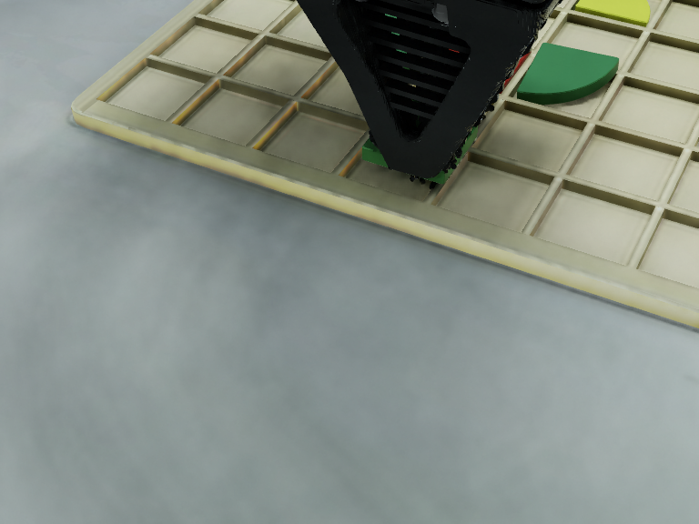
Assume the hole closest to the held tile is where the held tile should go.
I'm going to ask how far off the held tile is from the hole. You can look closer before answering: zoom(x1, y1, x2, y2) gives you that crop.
zoom(270, 40, 550, 320)
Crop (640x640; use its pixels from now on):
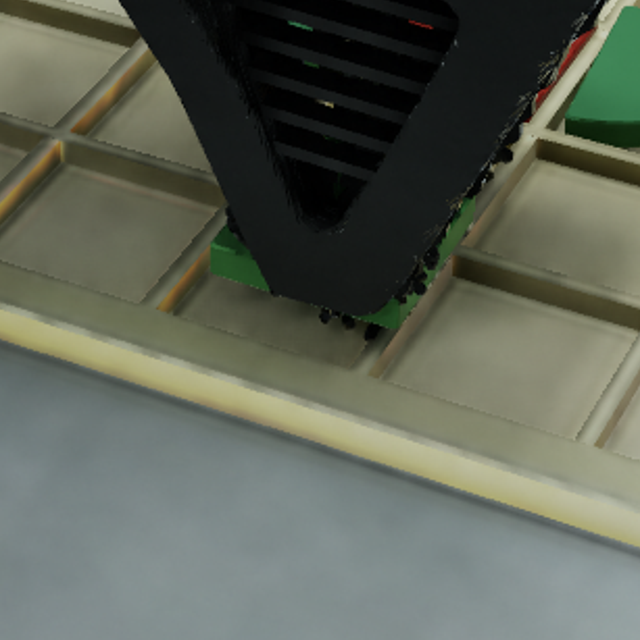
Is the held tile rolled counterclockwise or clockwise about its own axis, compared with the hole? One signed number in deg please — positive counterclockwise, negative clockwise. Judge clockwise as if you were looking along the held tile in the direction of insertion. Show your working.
Across its lower end, its midline runs from (251, 219) to (437, 274)
Matched to the hole, that would run from (252, 217) to (436, 275)
So it's rolled about 1° counterclockwise
Answer: +1
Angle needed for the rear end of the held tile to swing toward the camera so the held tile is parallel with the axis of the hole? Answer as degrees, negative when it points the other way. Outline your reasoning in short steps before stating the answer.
If it were straight, the held tile would be seen about 53° from end-on
It's seen about 53° from end-on
Its rear end leans 53 - 53 = 0°
Answer: 0
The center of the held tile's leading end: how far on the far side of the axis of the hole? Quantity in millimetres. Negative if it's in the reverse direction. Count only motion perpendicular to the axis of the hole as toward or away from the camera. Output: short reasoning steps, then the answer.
Lower end at (343, 246), hole at (297, 279)
Gap along the axis ≈ 4.9 mm
Pushed straight in, it lands at (342, 276)
Its miss has a component of 2.8 px away from the camera
Scale that way ≈ 4.73 px/mm
Offset = 2.8 / 4.73 = 0.6 mm
Answer: +0.6
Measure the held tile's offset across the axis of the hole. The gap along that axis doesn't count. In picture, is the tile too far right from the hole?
Yes
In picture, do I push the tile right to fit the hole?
No
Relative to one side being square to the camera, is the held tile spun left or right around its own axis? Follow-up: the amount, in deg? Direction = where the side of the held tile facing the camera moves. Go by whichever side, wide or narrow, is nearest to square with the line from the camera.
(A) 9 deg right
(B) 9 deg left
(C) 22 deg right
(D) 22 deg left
D
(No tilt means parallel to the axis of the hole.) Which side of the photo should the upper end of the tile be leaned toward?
The left.
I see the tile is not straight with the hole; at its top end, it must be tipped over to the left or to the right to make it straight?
It must be tipped to the left.
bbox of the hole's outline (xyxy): [152, 195, 439, 370]
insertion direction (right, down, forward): [0.03, 0.73, 0.68]
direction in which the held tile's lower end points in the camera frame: [0.00, 0.73, 0.68]
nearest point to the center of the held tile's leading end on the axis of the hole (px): (297, 248)
